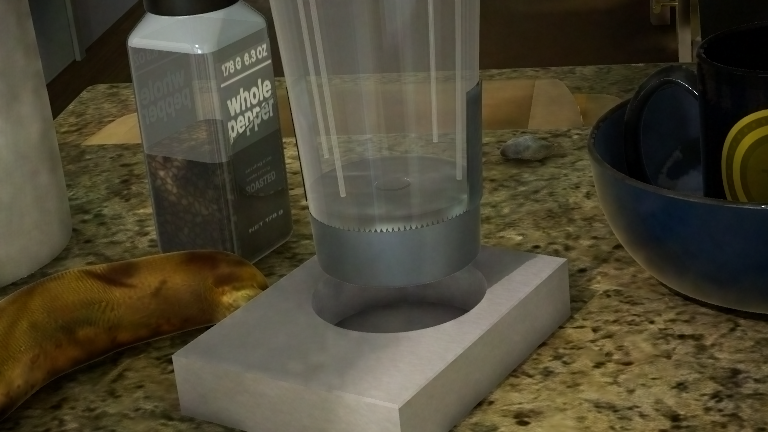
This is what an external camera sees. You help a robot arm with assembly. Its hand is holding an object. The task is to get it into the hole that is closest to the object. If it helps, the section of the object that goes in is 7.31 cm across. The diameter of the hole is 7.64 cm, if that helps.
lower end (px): (399,254)
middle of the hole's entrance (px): (398,291)
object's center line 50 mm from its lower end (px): (389,145)
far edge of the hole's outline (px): (395,255)
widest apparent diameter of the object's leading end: 164 px
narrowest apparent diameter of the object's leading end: 65 px
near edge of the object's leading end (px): (402,288)
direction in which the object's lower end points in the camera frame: [0.09, 0.92, 0.38]
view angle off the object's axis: 66°
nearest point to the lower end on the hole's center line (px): (395,258)
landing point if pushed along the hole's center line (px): (402,287)
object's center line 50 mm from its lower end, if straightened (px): (388,146)

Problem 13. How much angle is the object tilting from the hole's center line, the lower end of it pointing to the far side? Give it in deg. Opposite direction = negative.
-1

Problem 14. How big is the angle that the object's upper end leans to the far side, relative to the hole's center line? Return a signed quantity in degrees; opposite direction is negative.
1

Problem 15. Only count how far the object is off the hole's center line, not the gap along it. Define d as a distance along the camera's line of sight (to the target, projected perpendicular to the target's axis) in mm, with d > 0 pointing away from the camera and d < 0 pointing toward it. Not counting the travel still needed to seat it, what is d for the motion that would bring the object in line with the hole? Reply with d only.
-4.4

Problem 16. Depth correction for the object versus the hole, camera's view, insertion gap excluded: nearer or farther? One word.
nearer
